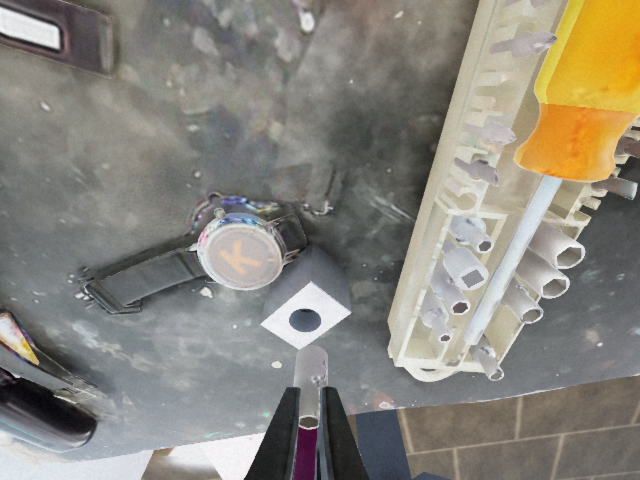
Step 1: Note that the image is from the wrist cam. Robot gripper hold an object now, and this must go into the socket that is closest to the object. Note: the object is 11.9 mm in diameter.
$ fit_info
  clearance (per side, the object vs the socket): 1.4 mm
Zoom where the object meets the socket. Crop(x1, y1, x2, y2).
crop(220, 300, 390, 470)
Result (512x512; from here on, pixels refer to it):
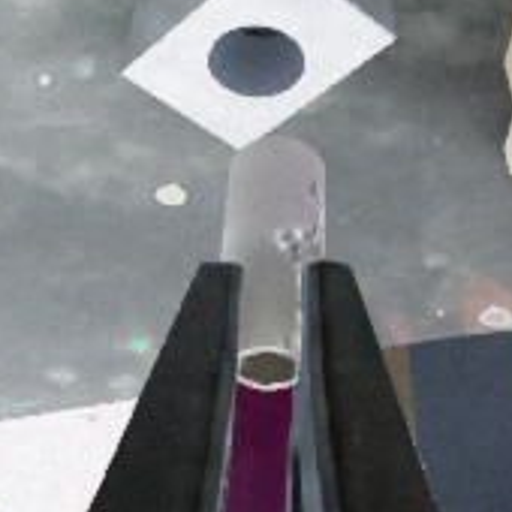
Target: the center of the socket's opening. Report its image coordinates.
[256, 62]
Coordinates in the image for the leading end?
[277, 166]
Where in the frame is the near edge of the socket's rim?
[258, 25]
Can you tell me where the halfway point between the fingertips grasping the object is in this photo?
[270, 296]
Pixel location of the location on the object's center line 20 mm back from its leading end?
[269, 320]
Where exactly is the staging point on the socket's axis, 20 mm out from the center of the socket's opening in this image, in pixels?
[248, 175]
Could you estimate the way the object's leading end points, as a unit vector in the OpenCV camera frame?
[0.02, -0.48, 0.88]
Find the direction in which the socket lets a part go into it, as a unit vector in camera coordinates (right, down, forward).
[0.01, -0.48, 0.87]
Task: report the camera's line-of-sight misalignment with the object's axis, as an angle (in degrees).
51 degrees
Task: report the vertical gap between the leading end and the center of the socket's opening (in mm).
20 mm
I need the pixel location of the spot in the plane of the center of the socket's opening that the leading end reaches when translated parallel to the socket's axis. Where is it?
[281, 53]
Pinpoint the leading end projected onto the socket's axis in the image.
[248, 175]
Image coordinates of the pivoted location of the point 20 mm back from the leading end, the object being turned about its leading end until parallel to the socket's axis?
[271, 321]
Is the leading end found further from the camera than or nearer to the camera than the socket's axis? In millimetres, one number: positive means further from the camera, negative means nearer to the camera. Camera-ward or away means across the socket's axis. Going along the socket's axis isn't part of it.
-2
